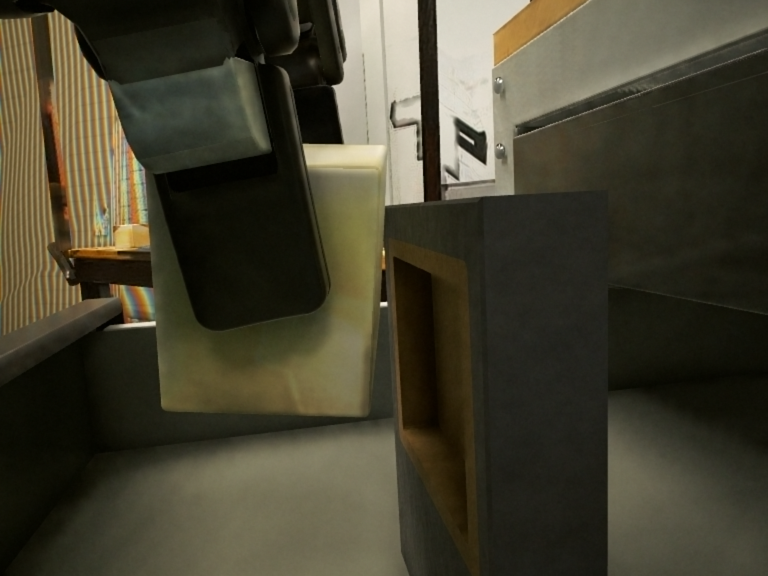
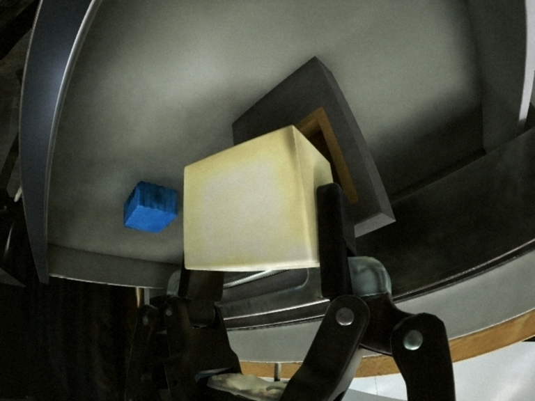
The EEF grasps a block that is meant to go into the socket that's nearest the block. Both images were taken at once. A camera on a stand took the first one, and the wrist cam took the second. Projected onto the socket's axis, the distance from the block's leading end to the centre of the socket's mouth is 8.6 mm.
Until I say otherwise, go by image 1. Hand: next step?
Tilt the block's back end 8° down in the image and 10° closer to the camera, pivoting on its leading end. Twist it 10° counterclockwise, as seen from its back end. Move the block 25.6 mm down in the image and 6.0 mm farther from the camera. Then slide it straight in.

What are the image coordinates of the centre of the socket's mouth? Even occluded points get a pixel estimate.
(423, 373)

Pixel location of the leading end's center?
(380, 260)

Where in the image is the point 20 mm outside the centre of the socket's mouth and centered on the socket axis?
(335, 382)

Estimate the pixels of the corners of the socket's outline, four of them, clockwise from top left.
(393, 256), (458, 280), (468, 546), (402, 428)

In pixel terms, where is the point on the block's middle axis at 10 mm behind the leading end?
(334, 258)

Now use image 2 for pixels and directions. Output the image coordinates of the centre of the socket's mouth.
(287, 178)

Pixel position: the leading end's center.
(284, 221)

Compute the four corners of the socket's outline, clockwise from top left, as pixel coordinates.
(246, 166), (317, 116), (345, 196), (256, 238)

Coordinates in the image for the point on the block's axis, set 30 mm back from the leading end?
(246, 210)

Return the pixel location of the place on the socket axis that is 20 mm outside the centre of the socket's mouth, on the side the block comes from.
(260, 166)

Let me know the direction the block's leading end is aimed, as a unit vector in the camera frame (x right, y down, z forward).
[0.52, 0.21, 0.83]

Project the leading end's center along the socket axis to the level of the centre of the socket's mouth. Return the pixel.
(295, 224)

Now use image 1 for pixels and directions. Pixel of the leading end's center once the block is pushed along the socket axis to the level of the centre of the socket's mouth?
(418, 257)

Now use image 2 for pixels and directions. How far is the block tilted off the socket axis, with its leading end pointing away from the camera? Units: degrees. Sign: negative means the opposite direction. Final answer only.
13

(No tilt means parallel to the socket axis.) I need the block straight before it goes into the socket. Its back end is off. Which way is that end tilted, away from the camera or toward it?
Toward the camera.
